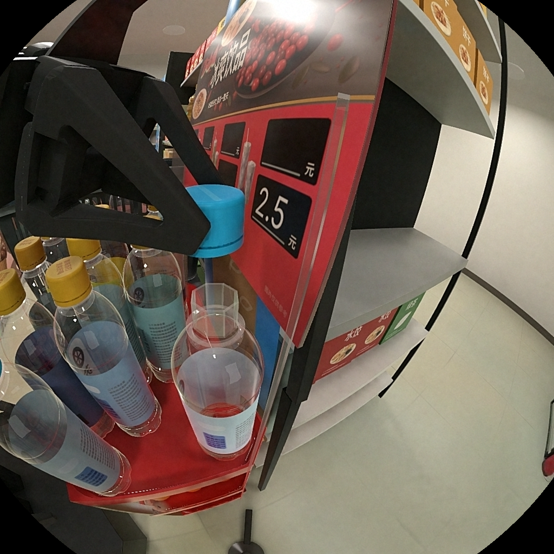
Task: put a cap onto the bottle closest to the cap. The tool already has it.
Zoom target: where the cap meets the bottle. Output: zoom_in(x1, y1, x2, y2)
zoom_in(90, 150, 290, 350)
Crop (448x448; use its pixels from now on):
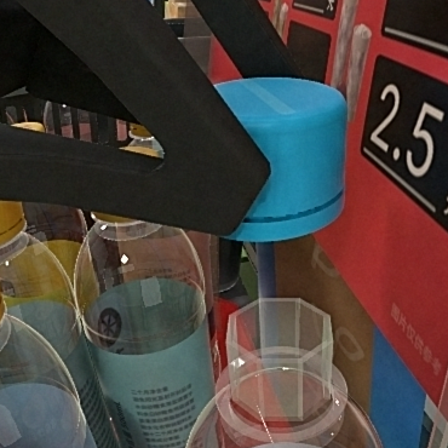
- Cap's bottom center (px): (266, 200)
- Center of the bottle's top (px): (279, 328)
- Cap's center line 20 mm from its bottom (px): (264, 97)
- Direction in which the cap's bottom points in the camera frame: [-0.11, 0.81, 0.58]
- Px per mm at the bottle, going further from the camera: 2.9
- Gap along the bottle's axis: 29.1 mm
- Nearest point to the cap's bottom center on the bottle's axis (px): (280, 203)
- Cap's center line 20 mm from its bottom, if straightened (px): (269, 96)
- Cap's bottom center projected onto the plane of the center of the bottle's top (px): (267, 324)
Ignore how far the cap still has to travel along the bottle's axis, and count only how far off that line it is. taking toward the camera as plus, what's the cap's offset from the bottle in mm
-1.4 mm
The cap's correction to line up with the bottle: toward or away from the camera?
Toward
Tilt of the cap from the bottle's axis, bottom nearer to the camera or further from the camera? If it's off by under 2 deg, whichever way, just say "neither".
Further
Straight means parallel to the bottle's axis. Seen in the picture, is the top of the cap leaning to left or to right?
left
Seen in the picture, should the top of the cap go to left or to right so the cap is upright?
right
